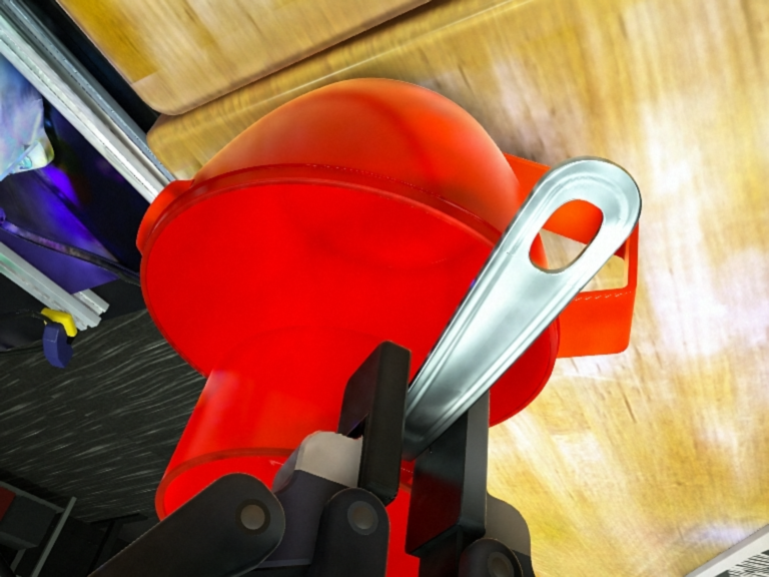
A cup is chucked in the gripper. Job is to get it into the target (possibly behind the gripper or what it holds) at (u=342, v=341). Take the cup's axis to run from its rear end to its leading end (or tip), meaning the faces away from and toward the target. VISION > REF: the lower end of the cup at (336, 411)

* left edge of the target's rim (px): (146, 290)
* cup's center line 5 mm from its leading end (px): (334, 423)
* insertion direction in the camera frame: [0.18, -0.75, 0.64]
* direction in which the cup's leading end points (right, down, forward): [0.12, -0.67, 0.73]
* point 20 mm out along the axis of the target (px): (328, 393)
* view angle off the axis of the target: 56 deg

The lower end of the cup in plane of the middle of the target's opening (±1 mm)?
no
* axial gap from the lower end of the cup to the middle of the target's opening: 16.6 mm
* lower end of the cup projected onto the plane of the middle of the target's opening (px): (347, 370)
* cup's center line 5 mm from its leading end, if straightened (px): (333, 424)

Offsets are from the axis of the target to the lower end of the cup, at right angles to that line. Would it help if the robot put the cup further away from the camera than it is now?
No

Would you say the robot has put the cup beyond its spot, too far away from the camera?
Yes

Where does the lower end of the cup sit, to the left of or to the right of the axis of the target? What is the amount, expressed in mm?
4.0 mm right

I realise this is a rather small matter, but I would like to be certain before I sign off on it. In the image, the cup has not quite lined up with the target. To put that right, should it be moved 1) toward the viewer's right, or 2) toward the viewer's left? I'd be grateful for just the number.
2

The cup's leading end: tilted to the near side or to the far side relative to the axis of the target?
far side

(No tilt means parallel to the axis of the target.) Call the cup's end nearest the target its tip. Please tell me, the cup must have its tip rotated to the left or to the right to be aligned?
To the right.

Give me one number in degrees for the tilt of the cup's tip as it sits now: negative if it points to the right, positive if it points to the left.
+2°
